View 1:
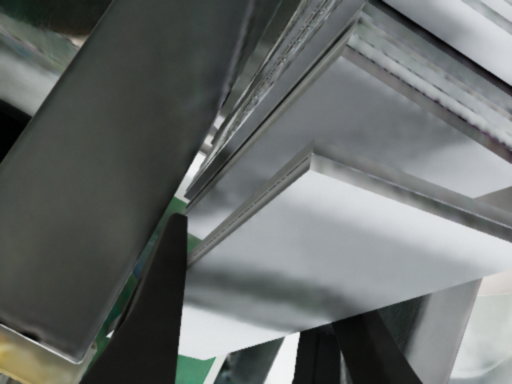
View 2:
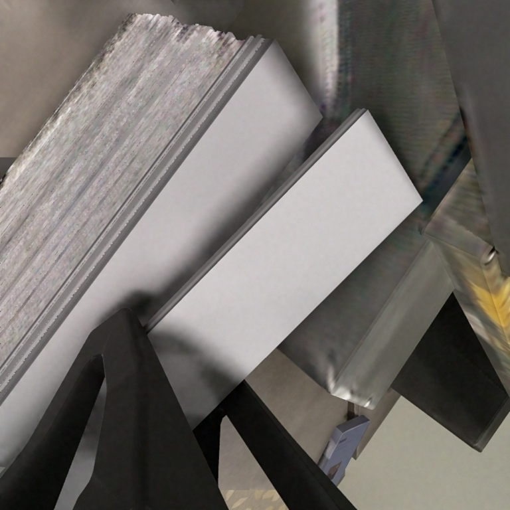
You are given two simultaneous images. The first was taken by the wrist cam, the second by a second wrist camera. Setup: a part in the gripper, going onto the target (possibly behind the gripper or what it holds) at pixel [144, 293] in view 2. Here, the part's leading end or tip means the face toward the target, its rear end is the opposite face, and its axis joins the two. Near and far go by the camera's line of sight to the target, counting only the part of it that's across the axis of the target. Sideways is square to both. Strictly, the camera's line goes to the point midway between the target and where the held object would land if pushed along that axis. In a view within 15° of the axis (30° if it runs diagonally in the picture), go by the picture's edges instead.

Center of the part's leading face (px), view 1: x=232, y=297
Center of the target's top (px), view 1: x=287, y=206
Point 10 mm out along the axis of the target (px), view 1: x=271, y=239
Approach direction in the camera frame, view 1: [0.43, -0.84, 0.33]
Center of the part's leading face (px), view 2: x=194, y=351
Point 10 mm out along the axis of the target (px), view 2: x=160, y=309
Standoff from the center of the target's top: 28.1 mm
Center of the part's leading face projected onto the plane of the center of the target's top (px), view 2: x=146, y=301
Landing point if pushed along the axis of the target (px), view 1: x=281, y=199
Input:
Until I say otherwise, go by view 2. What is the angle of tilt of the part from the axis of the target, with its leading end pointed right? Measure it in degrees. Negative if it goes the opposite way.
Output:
12
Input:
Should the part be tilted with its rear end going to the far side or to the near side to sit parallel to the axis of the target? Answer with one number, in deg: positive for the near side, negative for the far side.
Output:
-11
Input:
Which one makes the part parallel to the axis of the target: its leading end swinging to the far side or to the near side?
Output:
Near side
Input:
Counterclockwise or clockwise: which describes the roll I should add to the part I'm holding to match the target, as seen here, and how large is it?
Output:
Counterclockwise, 3°.
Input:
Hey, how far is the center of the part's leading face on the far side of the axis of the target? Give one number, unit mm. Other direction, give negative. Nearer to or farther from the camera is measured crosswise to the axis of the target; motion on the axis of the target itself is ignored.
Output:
3.3
